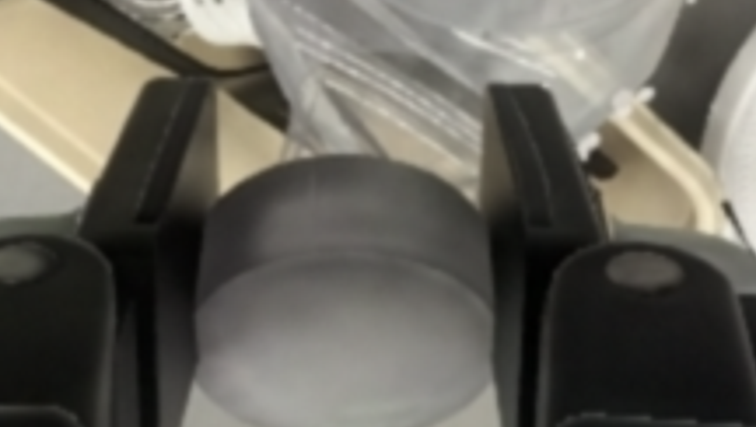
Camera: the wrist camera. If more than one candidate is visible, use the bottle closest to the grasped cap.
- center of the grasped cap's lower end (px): (343, 253)
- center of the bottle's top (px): (378, 196)
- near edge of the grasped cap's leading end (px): (376, 150)
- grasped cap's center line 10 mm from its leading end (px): (343, 339)
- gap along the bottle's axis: 10 mm
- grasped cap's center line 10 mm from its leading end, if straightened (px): (316, 335)
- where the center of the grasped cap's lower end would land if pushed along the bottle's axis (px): (367, 183)
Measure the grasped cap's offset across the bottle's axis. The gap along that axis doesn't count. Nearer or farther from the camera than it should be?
nearer
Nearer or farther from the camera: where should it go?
farther
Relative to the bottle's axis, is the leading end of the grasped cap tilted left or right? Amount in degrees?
left, 15 degrees
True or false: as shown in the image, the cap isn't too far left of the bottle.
False
